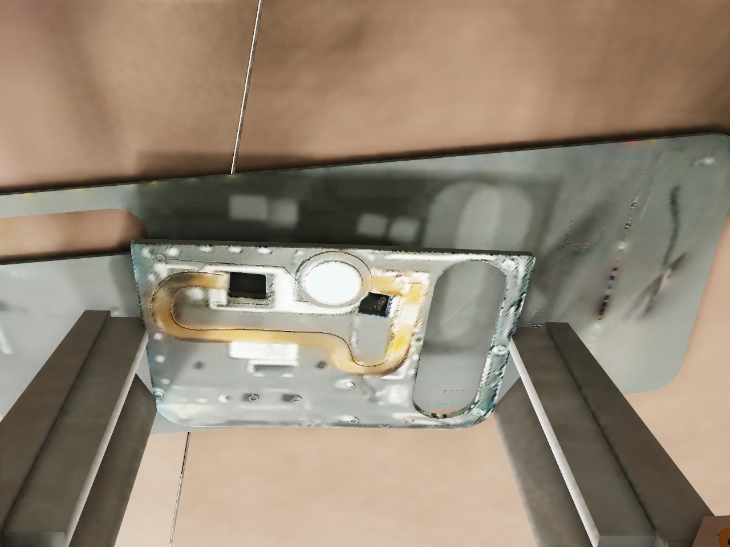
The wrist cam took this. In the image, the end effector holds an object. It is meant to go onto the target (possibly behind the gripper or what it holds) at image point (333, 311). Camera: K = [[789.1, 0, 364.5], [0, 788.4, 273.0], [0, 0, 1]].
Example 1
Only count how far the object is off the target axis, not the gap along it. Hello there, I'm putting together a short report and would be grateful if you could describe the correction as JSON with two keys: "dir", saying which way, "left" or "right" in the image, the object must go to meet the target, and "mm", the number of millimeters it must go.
{"dir": "right", "mm": 0.6}

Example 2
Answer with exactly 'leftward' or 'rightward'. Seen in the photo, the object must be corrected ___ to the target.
rightward

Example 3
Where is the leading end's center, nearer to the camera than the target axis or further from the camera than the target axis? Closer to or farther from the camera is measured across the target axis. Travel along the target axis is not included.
nearer

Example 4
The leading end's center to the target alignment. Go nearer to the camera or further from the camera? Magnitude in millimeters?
4.4 mm further

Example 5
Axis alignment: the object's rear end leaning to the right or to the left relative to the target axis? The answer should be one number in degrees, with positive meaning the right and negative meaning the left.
-1

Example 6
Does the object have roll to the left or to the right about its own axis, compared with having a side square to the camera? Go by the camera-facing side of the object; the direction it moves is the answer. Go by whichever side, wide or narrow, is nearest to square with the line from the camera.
right

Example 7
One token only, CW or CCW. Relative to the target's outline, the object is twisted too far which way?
CW

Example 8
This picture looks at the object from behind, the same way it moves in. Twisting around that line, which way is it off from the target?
Clockwise.

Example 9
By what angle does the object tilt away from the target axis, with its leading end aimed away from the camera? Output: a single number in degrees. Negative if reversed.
1
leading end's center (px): x=331, y=342
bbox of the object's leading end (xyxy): [130, 237, 535, 424]
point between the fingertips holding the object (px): x=329, y=348
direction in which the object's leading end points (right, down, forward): [-0.04, -0.64, 0.77]
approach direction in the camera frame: [-0.06, -0.66, 0.75]
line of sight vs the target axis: 44°
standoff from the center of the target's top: 12.9 mm
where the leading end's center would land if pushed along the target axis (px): x=329, y=295
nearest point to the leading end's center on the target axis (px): x=335, y=357
